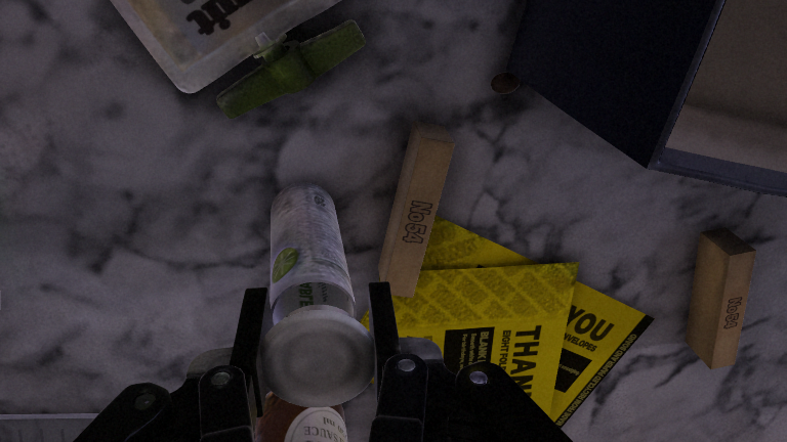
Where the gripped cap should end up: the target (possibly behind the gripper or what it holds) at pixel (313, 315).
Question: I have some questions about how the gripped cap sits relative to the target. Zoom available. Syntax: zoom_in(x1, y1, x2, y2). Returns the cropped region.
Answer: zoom_in(190, 150, 420, 380)
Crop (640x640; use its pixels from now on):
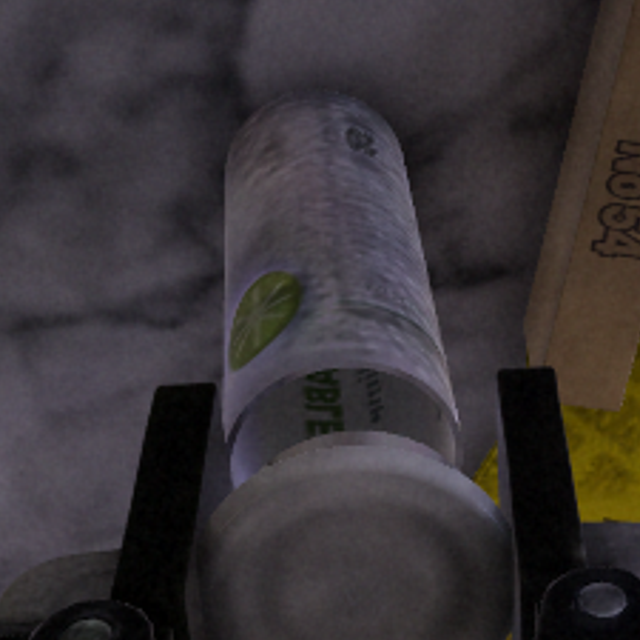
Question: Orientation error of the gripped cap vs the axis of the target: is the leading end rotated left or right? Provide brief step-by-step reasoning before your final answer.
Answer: Leading end at (358, 532)
10 mm back along its center line: (357, 592)
If it were straight, that would be at (364, 592)
The difference has a component of 7.1 px left
At about 9.53 px/mm, that's 7.1 / 9.53 = 0.7 mm
Its tail end leans asin(0.7 / 10) = 4° that way, so its leading end points right
Answer: right
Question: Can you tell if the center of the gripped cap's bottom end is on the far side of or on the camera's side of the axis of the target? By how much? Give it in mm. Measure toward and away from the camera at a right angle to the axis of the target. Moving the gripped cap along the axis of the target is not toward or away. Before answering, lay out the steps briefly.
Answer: Leading end at (358, 532), target at (344, 462)
Gap along the axis ≈ 22.9 mm
Pushed straight in, it lands at (346, 415)
Its miss has a component of 46.2 px towards the camera
Scale that way ≈ 6.69 px/mm
Offset = 46.2 / 6.69 = 6.9 mm
Answer: 6.9 mm to the camera's side
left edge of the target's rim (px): (230, 475)
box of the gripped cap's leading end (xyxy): [234, 430, 481, 628]
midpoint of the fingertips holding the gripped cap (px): (360, 436)
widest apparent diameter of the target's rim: 225 px
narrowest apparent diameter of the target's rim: 181 px
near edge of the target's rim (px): (334, 367)
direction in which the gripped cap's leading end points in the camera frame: [-0.09, -0.46, 0.88]
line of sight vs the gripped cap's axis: 38°
